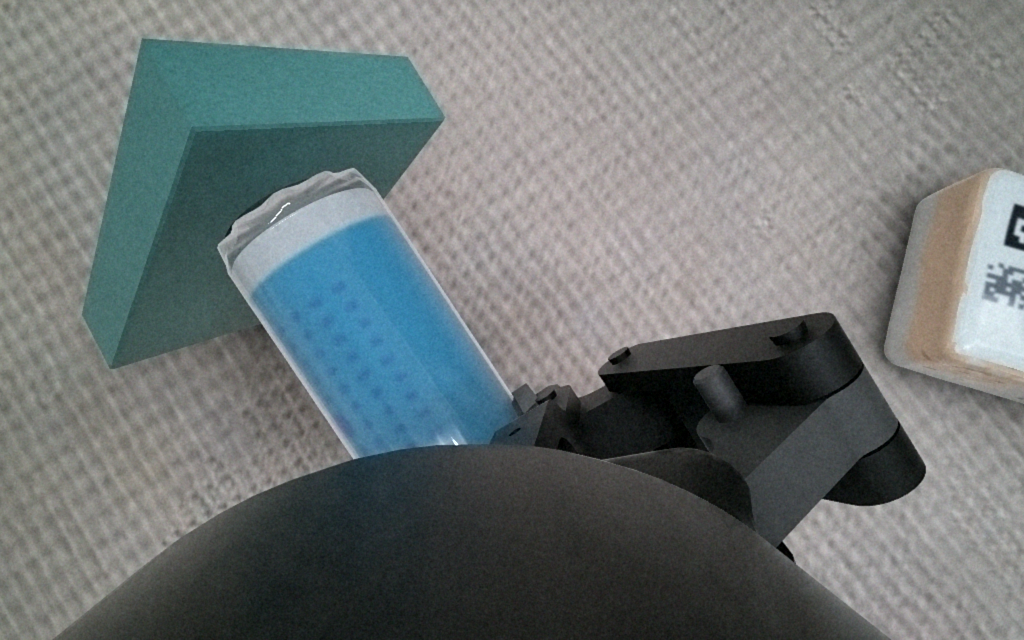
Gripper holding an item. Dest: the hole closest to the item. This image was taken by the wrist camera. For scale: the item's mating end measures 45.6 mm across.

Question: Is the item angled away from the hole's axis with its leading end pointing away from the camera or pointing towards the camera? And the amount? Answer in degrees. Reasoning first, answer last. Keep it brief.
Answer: Leading end at (292, 212)
50 mm back along its center line: (392, 362)
If it were straight, that would be at (381, 367)
The difference has a component of 3.6 px away from the camera
At about 0.54 px/mm, that's 3.6 / 0.54 = 6.7 mm
Its back end leans asin(6.7 / 50) = 8° that way, so its leading end points towards the camera
So: Towards, 8 degrees
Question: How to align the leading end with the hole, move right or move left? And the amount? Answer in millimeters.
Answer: Right, 0.4 mm
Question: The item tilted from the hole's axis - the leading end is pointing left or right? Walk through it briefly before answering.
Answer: Leading end at (292, 212)
50 mm back along its center line: (392, 362)
If it were straight, that would be at (381, 367)
The difference has a component of 12.0 px right
At about 3.75 px/mm, that's 12.0 / 3.75 = 3.2 mm
Its back end leans asin(3.2 / 50) = 4° that way, so its leading end points left
So: Left
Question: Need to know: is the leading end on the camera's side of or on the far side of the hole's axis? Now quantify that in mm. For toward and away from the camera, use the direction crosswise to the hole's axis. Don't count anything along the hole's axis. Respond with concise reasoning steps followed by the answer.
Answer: Leading end at (292, 212), hole at (298, 220)
Gap along the axis ≈ 8.6 mm
Pushed straight in, it lands at (277, 186)
Its miss has a component of 39.4 px towards the camera
Scale that way ≈ 1.55 px/mm
Offset = 39.4 / 1.55 = 25.4 mm
So: Camera's side, 25.4 mm
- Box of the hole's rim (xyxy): [223, 174, 365, 260]
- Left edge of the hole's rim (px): (228, 254)
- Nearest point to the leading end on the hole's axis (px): (311, 242)
